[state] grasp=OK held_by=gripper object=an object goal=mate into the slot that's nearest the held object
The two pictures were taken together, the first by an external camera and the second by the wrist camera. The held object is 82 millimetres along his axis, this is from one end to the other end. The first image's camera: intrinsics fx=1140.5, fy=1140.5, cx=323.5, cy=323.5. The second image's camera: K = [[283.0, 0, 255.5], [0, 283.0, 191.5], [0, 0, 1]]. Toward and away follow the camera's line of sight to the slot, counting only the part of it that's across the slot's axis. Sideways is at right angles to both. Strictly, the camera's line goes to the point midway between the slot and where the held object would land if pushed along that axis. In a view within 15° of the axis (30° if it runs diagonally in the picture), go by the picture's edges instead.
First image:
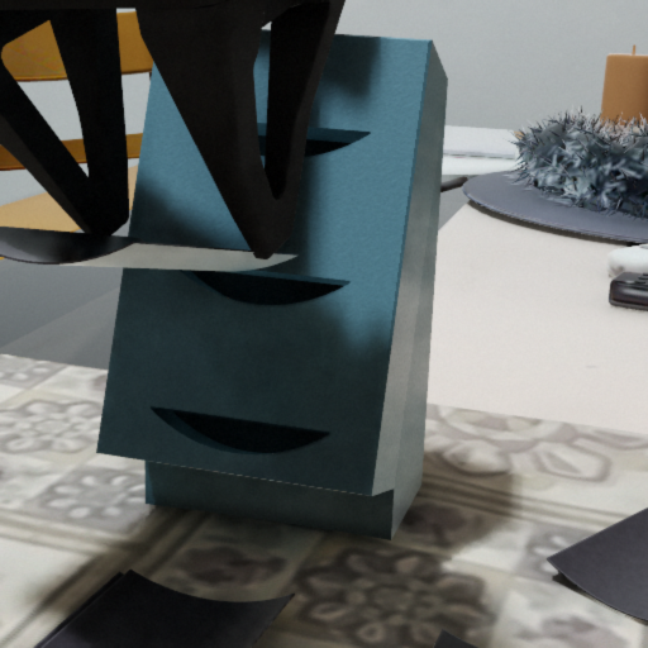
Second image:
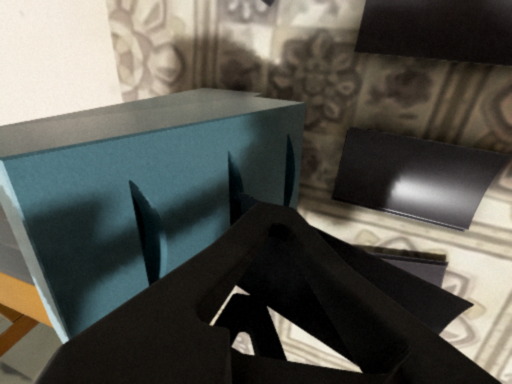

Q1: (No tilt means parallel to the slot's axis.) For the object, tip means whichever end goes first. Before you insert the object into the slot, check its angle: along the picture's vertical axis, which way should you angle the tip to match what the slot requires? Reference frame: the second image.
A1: Down
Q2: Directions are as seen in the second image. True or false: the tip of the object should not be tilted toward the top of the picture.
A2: True
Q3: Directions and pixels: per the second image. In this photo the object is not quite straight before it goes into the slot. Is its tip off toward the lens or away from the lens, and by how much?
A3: Toward the lens, 12°
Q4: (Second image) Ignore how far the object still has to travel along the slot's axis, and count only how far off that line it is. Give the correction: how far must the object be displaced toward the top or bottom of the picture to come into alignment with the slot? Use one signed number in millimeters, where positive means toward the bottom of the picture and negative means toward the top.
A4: -12.9 mm
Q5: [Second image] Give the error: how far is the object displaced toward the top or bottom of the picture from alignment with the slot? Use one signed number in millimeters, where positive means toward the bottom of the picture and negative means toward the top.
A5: +12.9 mm
